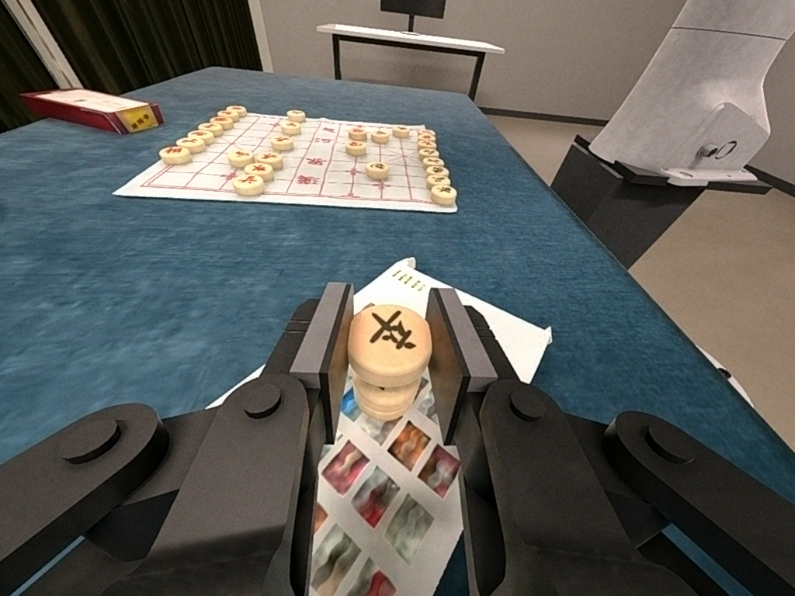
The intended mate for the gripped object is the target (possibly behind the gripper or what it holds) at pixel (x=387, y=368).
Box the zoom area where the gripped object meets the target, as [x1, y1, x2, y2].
[260, 300, 450, 490]
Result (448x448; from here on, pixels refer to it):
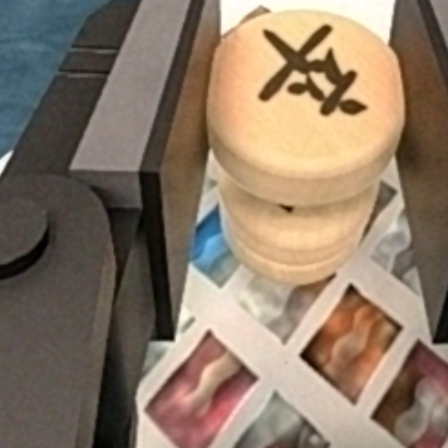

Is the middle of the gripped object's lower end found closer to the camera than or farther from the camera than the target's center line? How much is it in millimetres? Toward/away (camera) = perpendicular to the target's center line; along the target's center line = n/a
3 mm closer

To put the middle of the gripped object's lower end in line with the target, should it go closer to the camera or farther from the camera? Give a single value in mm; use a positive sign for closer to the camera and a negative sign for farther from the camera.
-3

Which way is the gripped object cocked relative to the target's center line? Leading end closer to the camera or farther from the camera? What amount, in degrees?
3 deg closer

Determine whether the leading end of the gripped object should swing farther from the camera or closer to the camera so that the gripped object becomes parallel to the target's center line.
Farther

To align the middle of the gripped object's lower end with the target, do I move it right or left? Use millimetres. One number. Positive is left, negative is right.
0

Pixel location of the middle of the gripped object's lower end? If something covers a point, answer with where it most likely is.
(303, 122)

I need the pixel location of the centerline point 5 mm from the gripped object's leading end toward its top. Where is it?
(305, 99)

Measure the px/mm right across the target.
6.5

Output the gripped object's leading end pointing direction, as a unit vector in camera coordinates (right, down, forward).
[-0.08, 0.72, 0.69]

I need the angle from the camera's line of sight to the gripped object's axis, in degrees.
35

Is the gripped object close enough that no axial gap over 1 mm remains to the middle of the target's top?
No

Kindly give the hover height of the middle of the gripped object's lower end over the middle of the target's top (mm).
16

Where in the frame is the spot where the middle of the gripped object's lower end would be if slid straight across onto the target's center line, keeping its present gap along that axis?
(307, 104)

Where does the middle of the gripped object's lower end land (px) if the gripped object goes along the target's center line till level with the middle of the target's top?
(296, 177)
